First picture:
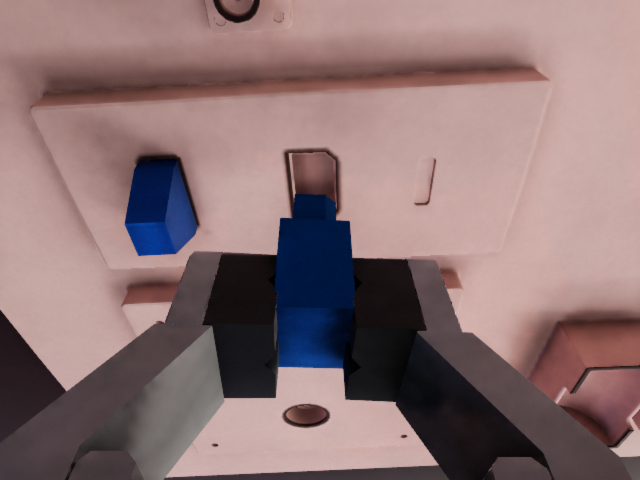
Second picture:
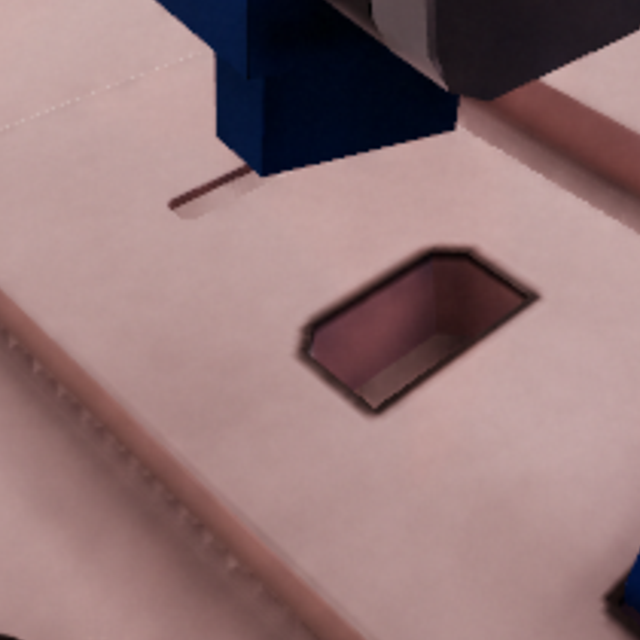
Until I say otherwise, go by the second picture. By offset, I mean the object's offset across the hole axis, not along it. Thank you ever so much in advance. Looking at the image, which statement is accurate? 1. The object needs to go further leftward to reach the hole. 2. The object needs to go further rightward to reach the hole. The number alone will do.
2
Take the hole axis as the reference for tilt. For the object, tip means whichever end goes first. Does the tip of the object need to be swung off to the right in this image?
Yes.
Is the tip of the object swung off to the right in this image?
No.
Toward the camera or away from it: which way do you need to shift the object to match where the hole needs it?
Away
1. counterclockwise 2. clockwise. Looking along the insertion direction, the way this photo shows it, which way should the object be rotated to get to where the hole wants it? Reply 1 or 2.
1
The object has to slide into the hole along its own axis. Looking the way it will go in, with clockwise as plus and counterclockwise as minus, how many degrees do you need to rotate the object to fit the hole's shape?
-5.0°
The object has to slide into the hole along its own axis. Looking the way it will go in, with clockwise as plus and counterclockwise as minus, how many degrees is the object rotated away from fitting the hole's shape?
+5.0°
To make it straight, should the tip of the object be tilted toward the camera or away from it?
The tip should be tilted 4.5° away from the camera.
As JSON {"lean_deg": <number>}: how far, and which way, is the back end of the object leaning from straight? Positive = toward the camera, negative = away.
{"lean_deg": -4.5}
